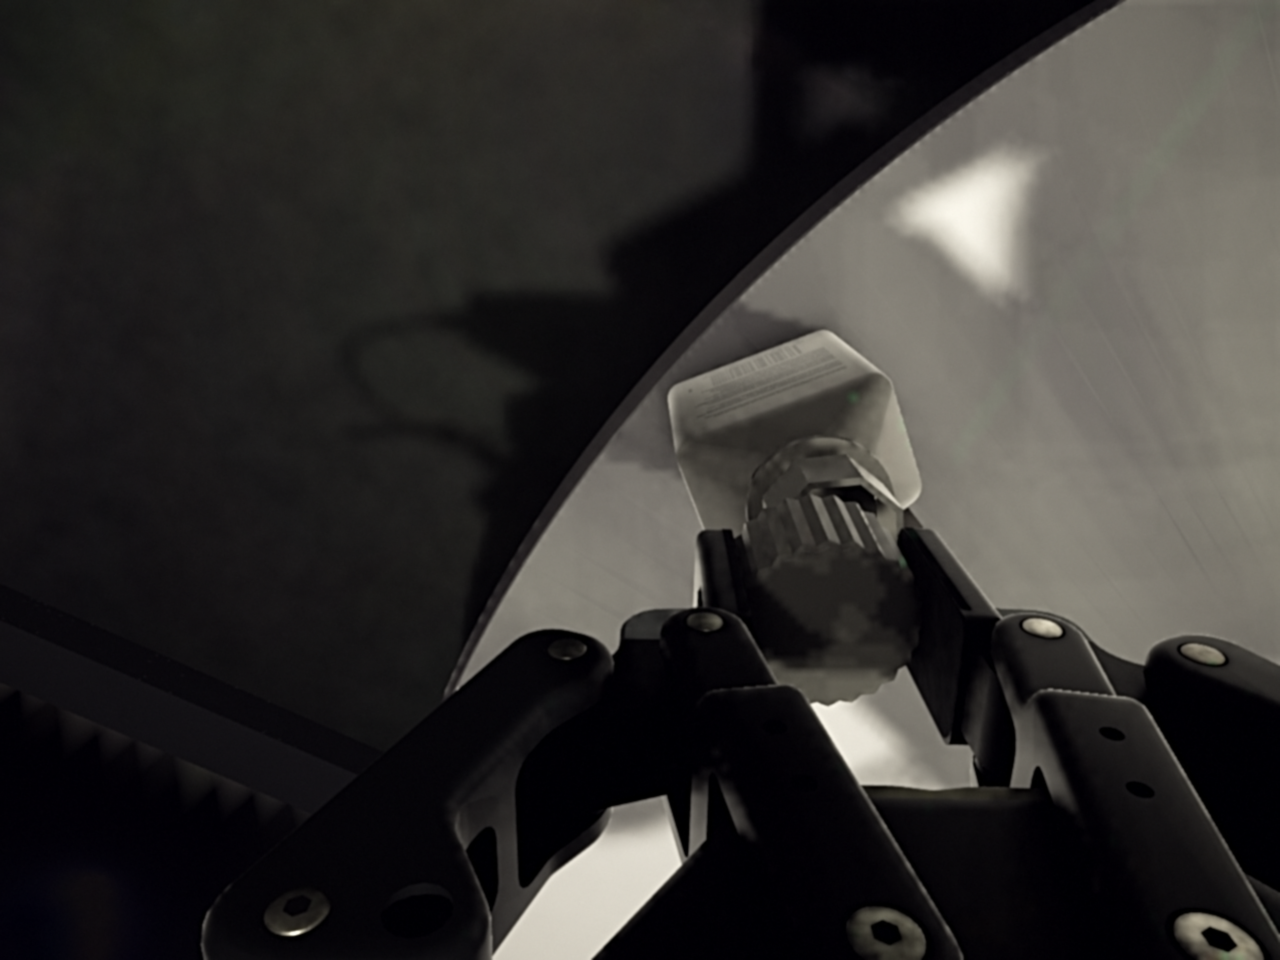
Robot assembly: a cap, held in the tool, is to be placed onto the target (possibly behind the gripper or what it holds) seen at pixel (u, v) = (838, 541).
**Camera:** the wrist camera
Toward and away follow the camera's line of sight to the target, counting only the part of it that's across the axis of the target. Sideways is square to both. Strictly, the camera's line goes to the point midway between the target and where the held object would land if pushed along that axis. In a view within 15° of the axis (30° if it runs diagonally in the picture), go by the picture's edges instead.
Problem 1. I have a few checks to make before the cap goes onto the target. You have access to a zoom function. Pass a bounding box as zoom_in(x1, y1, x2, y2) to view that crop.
zoom_in(600, 410, 920, 730)
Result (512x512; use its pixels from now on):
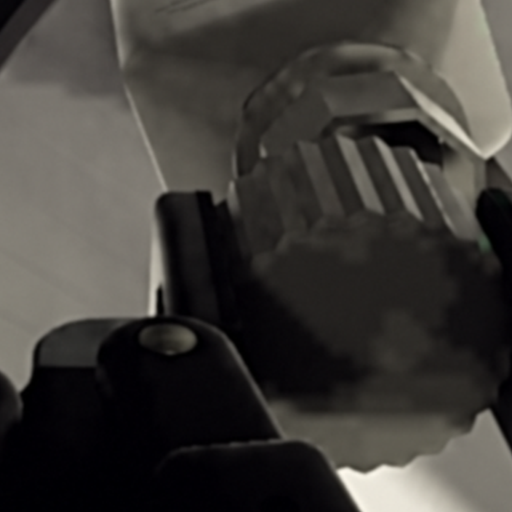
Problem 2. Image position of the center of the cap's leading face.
(335, 264)
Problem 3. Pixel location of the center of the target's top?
(382, 210)
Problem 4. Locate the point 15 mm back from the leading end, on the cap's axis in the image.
(359, 331)
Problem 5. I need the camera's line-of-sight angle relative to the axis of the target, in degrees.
25 degrees
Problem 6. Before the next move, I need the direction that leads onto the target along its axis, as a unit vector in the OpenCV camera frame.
[0.00, -0.31, 0.95]
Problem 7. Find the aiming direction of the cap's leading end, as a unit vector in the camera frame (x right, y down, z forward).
[0.00, -0.38, 0.92]
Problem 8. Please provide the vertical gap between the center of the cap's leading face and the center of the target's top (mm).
12.3 mm
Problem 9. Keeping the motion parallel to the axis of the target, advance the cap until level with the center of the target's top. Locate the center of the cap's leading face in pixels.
(317, 223)
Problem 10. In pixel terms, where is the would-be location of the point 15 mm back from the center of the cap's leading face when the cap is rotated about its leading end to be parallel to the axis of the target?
(360, 322)
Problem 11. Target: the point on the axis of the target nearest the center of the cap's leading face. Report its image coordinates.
(404, 250)
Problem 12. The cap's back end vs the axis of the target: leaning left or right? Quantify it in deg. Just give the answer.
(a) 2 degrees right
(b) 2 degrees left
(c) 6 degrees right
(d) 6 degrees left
b
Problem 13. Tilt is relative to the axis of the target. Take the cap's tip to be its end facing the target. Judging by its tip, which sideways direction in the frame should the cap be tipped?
Left
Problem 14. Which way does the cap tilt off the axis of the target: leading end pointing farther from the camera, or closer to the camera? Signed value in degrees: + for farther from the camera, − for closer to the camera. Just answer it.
-4
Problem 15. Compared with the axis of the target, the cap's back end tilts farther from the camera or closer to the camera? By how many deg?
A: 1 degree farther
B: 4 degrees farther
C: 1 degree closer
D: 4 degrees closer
B
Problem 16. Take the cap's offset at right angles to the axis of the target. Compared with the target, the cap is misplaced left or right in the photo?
Left
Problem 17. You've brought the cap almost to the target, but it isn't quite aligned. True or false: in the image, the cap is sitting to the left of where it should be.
True
